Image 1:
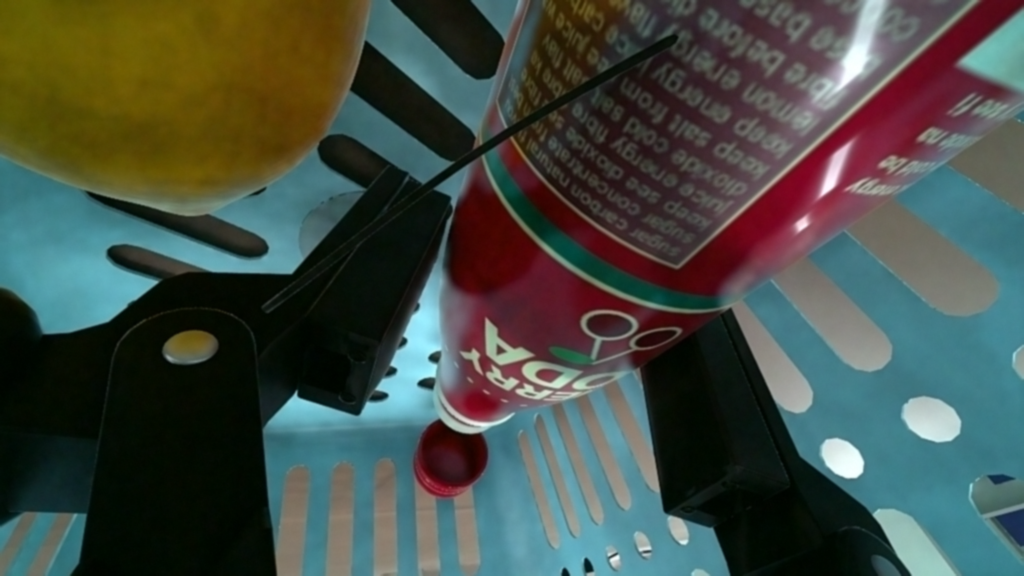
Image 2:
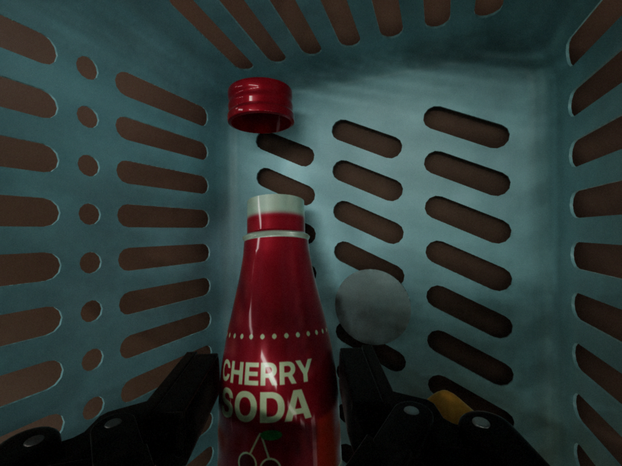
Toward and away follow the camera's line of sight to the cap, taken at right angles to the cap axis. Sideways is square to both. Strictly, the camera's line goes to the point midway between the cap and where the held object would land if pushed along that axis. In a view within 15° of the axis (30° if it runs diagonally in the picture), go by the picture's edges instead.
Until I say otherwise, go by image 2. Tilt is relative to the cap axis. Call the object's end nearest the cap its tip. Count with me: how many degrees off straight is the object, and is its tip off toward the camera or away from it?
10.0 degrees, away from the camera.
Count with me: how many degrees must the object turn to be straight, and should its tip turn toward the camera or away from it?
10.0 degrees, toward the camera.
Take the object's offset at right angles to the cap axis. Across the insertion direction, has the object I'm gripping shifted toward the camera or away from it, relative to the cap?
It has shifted away from the camera.
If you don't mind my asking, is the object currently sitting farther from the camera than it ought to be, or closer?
farther
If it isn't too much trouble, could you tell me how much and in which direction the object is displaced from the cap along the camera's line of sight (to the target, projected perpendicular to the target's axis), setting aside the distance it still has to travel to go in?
4.1 mm away from the camera
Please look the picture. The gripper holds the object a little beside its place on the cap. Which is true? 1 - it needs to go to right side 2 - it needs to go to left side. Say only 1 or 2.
2
